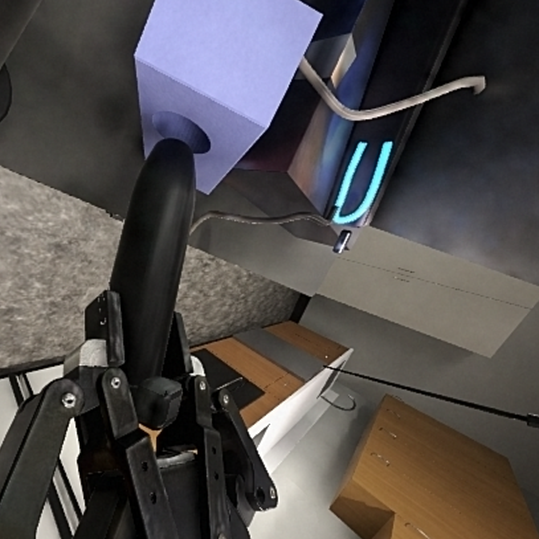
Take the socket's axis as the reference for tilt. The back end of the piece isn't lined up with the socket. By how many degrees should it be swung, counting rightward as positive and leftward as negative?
-10°
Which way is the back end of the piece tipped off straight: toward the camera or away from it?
The back end is tipped toward the camera.
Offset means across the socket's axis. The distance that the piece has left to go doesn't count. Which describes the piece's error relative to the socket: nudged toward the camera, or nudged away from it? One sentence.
It's nudged away from the camera.
